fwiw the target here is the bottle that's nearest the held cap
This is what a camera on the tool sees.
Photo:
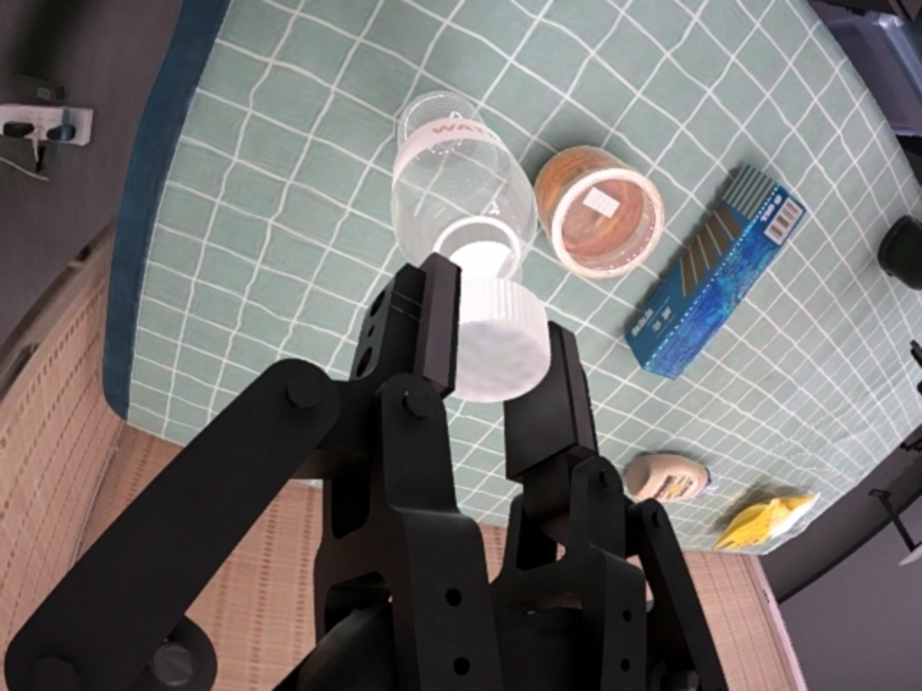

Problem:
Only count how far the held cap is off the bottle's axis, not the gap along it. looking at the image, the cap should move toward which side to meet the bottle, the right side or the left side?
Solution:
the right side

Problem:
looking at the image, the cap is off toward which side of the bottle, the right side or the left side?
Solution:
the left side

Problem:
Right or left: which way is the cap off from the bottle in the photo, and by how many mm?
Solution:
Left, 2.5 mm

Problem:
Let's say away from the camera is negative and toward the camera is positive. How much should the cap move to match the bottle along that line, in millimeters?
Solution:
-8.3 mm

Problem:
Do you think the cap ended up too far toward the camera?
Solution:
Yes

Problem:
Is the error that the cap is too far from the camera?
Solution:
No

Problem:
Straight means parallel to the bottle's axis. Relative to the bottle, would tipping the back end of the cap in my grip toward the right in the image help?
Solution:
Yes

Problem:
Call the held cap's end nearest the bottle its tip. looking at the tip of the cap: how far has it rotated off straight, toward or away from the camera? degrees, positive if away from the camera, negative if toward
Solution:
-7°
